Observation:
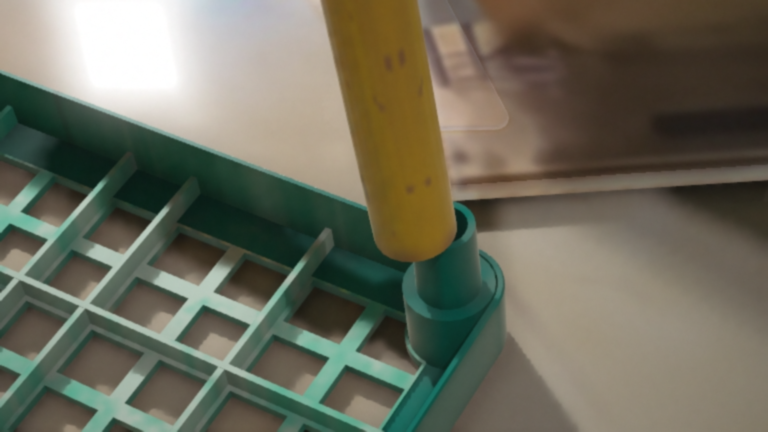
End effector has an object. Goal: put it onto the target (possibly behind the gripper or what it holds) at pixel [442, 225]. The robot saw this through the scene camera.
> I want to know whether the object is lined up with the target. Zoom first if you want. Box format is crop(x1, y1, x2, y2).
crop(250, 0, 600, 350)
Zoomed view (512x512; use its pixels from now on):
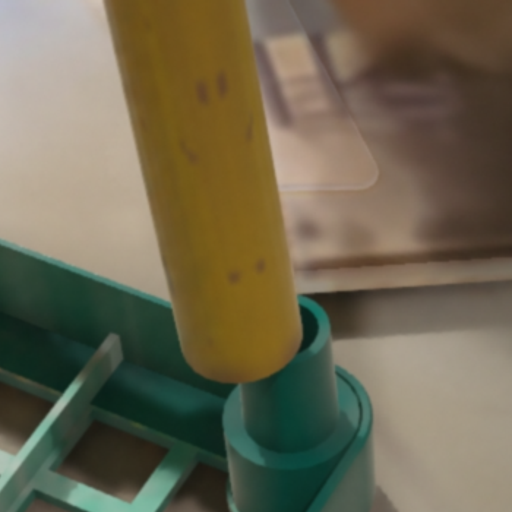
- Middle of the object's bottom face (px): x=241, y=338
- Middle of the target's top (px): x=281, y=329
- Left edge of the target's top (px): x=233, y=334
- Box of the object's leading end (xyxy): [181, 294, 302, 383]
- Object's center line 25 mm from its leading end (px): x=219, y=225
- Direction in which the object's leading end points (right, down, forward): [0.15, 0.69, 0.71]
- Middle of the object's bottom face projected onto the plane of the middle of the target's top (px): x=243, y=350
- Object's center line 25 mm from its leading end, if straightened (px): x=228, y=230
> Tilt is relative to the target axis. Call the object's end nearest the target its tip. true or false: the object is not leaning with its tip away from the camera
true
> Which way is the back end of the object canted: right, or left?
It's canted left.
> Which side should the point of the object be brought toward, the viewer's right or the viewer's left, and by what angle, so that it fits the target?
The viewer's left, 3°
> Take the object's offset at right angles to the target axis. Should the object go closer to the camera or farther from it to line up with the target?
Farther
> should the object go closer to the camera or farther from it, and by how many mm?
farther from the camera, 3.7 mm
